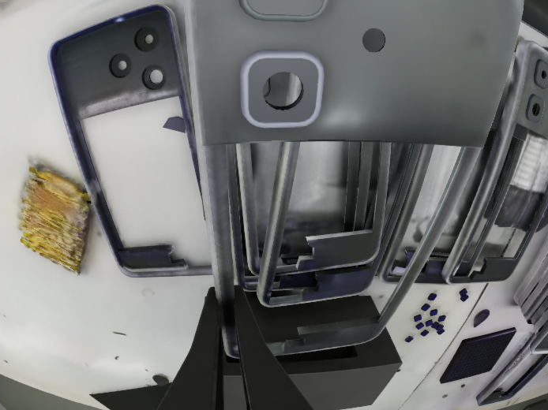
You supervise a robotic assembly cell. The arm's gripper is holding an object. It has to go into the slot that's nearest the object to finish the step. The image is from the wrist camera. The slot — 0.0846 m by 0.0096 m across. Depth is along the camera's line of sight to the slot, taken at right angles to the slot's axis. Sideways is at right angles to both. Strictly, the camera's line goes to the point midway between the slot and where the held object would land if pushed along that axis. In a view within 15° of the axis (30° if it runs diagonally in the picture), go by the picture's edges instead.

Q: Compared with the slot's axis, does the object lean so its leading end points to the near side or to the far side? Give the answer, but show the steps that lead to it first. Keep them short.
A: Leading end at [303, 346]
50 mm back along its center line: [320, 295]
If it were straight, that would be at [325, 276]
The difference has a component of 17.2 px to the near side
At about 1.49 px/mm, that's 17.2 / 1.49 = 11.5 mm
Its back end leans asin(11.5 / 50) = 13° that way, so its leading end points to the far side
So: far side
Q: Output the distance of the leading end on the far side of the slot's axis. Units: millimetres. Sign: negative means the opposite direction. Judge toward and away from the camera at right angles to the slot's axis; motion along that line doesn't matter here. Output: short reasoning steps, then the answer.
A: Leading end at [303, 346], slot at [294, 355]
Gap along the axis ≈ 25.9 mm
Pushed straight in, it lands at [294, 372]
Its miss has a component of 15.9 px to the near side
Scale that way ≈ 1.3 px/mm
Offset = 15.9 / 1.3 = 12.2 mm
So: -12.2
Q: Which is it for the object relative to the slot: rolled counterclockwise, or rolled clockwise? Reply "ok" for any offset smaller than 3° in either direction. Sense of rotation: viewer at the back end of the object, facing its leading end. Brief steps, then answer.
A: Across its leading end, its midline runs from [235, 353] to [366, 337]
Matched to the slot, that would run from [234, 351] to [366, 339]
So it's rolled about 2° counterclockwise
So: ok
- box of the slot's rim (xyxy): [226, 345, 358, 362]
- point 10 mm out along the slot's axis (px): [297, 345]
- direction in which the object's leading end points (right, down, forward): [0.01, 0.72, 0.69]
